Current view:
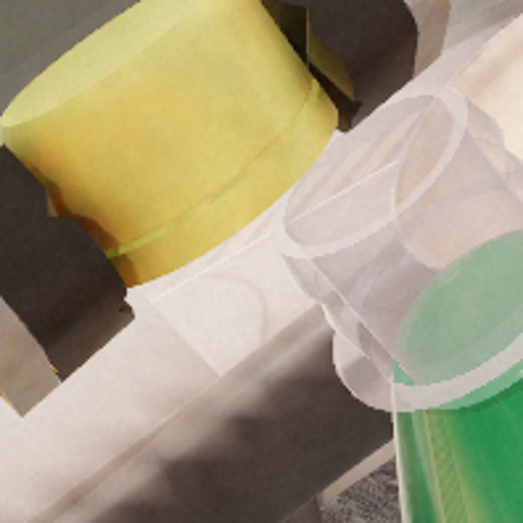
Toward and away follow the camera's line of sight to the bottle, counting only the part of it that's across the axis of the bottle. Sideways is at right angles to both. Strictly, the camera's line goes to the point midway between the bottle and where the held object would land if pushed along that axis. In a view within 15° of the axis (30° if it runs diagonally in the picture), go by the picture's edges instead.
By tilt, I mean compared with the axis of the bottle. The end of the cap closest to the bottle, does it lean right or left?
It leans left.

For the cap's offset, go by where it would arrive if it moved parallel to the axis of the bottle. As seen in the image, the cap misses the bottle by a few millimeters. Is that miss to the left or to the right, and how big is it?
To the left, 13.6 mm

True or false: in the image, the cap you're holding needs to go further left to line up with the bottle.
False

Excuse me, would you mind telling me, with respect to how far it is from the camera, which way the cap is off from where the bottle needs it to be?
Too far from the camera

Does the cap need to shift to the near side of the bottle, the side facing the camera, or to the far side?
near

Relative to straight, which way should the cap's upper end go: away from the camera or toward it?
Its upper end should go toward the camera.

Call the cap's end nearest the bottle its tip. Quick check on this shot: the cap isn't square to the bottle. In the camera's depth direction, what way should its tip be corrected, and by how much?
Away from the camera, 6°

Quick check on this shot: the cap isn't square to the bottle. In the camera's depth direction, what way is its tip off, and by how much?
Toward the camera, 6°
